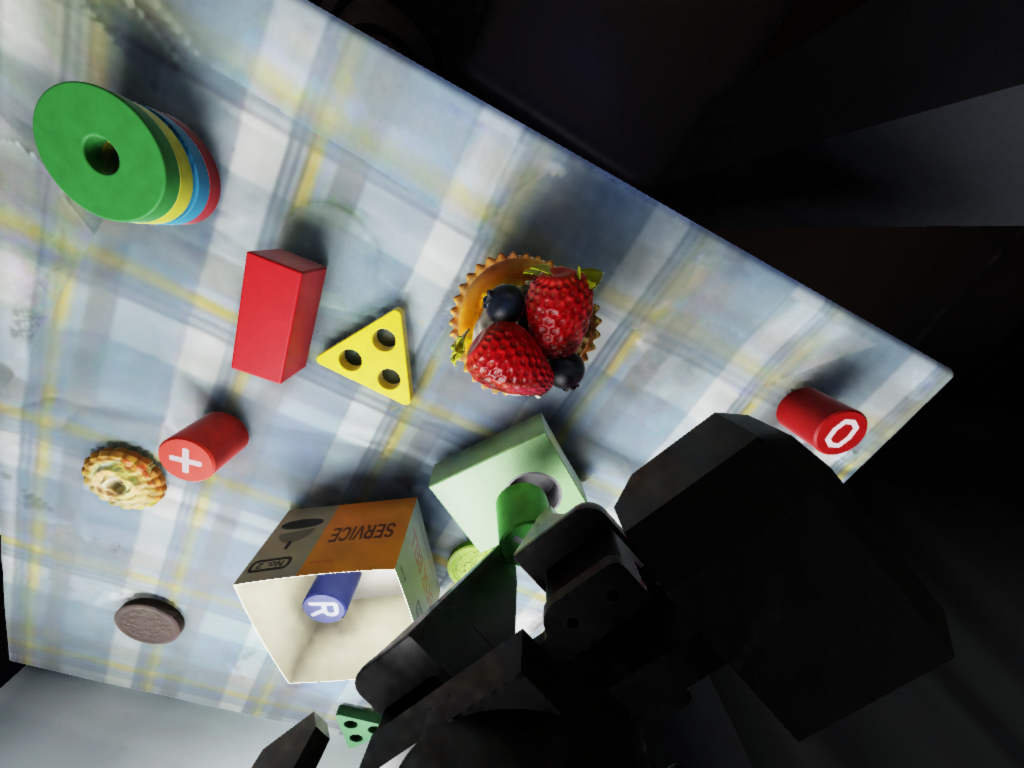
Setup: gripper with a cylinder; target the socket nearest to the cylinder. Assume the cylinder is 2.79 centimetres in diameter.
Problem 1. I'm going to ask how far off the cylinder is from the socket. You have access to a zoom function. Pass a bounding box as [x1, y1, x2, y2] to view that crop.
[430, 420, 580, 570]
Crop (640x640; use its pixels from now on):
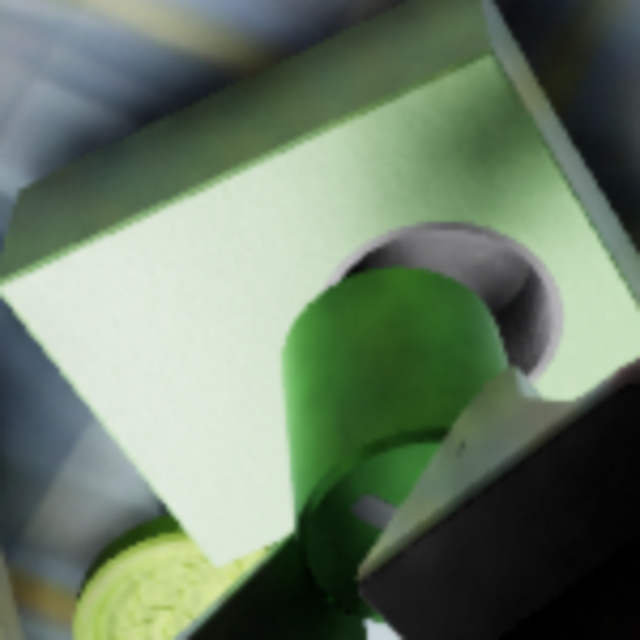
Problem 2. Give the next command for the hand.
Tilt the cylinder's back end 4° left, pivoting on its leading end. Shift the cylinder 6.8 mm right and 9.7 mm away from the camera. Then push it straight in.
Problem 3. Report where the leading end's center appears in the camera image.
[390, 354]
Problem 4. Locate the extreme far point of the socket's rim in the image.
[446, 414]
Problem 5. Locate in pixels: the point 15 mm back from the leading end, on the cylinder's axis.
[406, 438]
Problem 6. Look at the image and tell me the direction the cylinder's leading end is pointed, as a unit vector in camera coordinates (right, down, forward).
[-0.10, -0.37, 0.93]
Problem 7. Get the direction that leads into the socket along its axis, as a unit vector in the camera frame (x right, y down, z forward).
[-0.03, -0.39, 0.92]
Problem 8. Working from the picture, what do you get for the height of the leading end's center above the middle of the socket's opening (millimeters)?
16.0
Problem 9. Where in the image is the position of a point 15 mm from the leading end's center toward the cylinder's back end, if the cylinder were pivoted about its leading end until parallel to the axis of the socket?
[396, 441]
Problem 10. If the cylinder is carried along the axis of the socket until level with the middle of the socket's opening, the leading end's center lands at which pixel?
[383, 273]
